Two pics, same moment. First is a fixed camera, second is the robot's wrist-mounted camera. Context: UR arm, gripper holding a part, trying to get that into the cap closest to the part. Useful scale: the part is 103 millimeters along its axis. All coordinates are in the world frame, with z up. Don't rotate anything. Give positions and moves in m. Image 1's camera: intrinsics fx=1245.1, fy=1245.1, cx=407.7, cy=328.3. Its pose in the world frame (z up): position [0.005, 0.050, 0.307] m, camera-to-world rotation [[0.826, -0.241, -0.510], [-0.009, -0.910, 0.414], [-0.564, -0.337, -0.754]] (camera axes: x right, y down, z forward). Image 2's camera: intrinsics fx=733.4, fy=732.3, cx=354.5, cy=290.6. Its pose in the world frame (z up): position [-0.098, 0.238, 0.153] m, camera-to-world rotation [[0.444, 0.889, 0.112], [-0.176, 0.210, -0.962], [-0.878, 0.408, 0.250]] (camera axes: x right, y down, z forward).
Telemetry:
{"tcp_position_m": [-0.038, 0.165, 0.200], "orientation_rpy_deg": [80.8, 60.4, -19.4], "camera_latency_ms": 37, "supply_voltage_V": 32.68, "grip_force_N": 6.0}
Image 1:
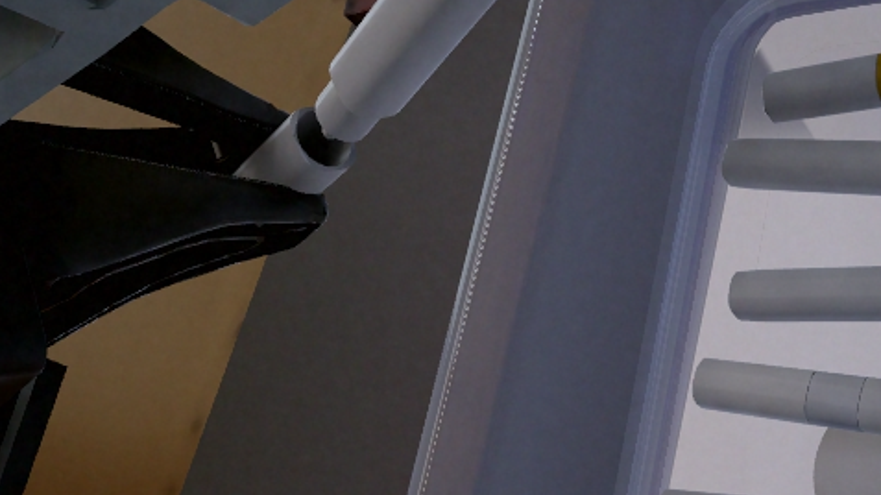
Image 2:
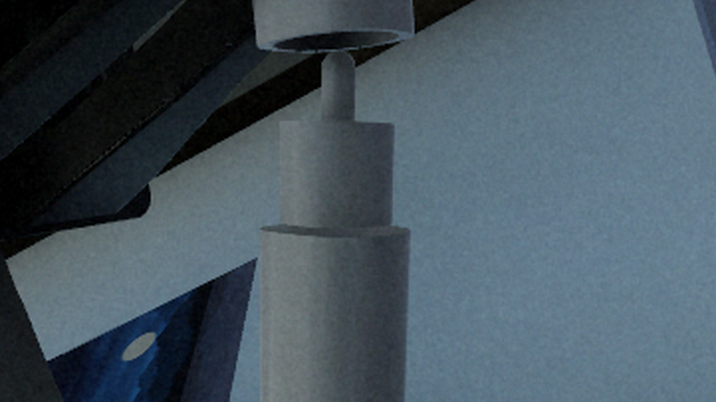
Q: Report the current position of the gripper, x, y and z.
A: [-0.038, 0.165, 0.200]
